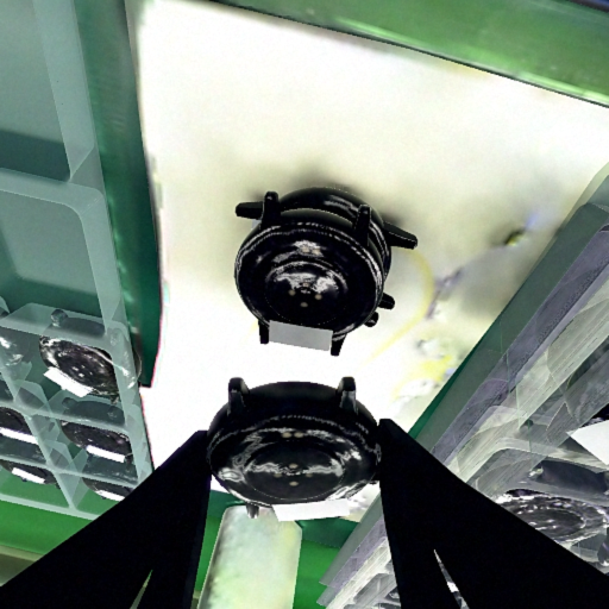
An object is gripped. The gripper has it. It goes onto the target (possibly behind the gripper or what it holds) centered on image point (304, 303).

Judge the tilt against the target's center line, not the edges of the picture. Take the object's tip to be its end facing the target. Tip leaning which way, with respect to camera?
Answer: Away from the camera.

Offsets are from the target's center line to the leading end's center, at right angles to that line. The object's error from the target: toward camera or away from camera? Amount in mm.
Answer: Away from camera, 19.3 mm.

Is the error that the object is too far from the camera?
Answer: Yes

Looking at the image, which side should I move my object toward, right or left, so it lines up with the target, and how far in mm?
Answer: Left, 4.1 mm

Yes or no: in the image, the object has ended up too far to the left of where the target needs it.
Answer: No

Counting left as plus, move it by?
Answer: 4.1 mm

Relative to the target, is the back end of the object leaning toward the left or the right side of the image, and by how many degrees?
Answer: Toward the right side, 8 degrees

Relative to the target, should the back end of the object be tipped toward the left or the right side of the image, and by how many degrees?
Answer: Toward the left side, 8 degrees

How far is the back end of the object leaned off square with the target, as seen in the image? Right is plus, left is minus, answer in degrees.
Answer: 8°
